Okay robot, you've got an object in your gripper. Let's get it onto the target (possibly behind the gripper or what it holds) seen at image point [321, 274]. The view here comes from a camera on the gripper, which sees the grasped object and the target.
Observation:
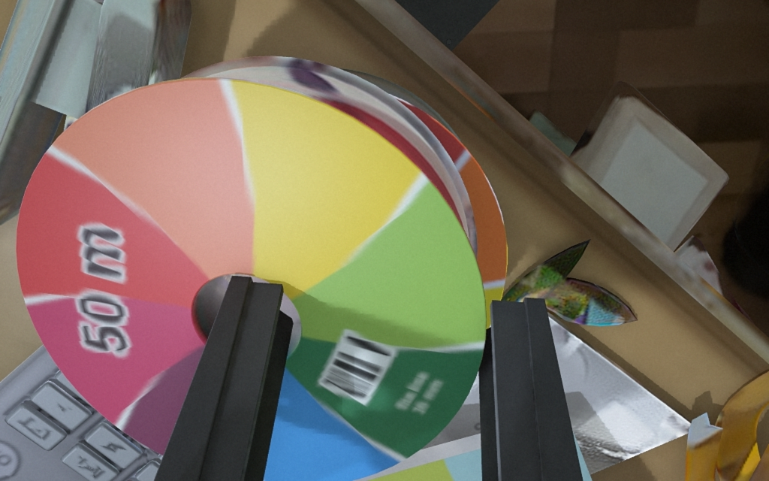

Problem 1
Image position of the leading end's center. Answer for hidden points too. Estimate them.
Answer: [288, 252]

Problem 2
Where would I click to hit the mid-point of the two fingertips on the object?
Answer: [386, 302]

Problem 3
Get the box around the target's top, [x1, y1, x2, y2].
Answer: [129, 80, 508, 420]

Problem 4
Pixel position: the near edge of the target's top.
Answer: [373, 87]

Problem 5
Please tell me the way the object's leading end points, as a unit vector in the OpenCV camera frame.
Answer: [0.10, -0.43, 0.90]

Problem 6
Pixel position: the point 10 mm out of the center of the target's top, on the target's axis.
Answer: [318, 287]

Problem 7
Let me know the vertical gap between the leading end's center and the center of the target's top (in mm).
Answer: 9.7

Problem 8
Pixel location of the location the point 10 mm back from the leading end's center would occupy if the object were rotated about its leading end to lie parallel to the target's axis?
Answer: [284, 265]

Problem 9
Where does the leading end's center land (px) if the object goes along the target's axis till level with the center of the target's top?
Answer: [293, 240]

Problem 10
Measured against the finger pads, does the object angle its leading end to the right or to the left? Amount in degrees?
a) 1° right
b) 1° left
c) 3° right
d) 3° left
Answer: c

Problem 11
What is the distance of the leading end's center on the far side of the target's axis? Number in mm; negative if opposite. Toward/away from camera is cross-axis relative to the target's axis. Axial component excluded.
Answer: -9.9

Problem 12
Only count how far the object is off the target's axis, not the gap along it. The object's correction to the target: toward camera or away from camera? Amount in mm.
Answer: Away from camera, 9.9 mm.

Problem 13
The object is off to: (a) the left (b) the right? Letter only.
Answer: a

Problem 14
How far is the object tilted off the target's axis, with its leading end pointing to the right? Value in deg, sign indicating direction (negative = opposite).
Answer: 6

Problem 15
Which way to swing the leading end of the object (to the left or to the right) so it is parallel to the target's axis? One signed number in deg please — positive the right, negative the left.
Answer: -6

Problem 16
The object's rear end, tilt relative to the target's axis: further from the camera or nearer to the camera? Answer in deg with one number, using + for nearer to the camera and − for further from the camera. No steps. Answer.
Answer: -5
